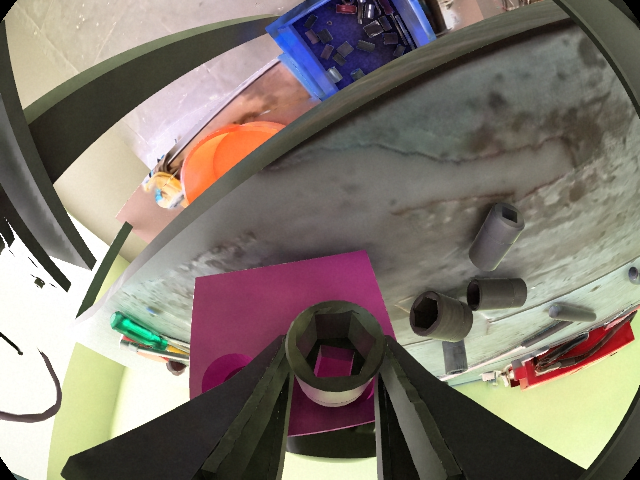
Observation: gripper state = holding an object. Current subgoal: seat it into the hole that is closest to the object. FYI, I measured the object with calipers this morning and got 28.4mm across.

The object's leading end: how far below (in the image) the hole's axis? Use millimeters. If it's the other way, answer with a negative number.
1.4
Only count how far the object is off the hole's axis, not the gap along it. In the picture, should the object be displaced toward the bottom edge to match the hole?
No
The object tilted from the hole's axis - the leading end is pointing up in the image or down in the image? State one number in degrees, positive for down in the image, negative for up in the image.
2
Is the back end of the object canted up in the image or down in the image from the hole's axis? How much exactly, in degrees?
up, 2°
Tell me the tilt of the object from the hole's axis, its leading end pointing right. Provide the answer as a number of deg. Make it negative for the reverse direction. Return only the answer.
-1
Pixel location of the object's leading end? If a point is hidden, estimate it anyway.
(333, 373)
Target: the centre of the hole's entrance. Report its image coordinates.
(343, 371)
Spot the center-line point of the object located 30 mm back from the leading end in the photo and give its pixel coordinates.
(335, 351)
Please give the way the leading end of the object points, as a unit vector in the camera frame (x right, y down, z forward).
[0.03, 0.67, 0.74]
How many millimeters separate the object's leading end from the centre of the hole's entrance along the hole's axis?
Hard to tell when looking along the axis: roughly 0 to 6 mm. A look from the side would help.
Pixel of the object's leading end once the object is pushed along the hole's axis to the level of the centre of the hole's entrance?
(333, 375)
